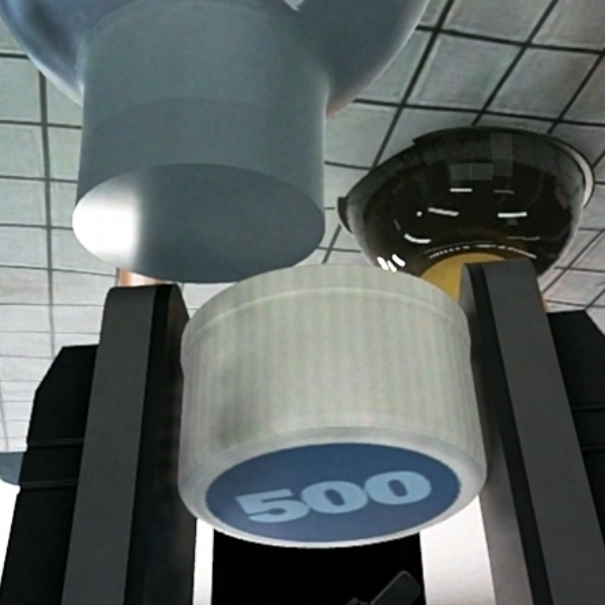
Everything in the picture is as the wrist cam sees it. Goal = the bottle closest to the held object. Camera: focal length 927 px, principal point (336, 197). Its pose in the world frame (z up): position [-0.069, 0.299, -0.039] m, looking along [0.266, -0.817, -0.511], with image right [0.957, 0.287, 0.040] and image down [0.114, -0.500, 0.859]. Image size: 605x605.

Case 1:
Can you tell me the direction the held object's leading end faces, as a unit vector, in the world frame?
[0.04, -0.15, -0.99]

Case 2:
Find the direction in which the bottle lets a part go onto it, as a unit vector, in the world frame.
[0.00, 0.00, -1.00]

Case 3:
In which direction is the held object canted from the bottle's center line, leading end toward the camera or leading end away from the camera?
away

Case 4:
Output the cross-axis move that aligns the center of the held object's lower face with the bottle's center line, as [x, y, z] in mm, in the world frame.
[-15.6, 9.2, 0.0]

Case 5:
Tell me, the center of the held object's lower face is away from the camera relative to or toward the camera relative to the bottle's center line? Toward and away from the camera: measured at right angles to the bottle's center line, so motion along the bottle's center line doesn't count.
away

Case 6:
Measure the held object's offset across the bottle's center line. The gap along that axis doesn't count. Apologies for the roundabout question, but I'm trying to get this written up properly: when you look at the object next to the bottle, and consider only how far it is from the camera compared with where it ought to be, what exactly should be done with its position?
Move it closer to the camera

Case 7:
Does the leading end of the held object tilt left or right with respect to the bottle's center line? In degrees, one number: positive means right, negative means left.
0
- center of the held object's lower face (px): (326, 345)
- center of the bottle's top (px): (201, 230)
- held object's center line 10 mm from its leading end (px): (330, 430)
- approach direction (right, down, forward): [-0.04, -0.86, 0.51]
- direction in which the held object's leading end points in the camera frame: [-0.05, -0.77, 0.64]
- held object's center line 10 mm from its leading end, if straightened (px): (329, 435)
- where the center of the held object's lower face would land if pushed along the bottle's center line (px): (324, 283)
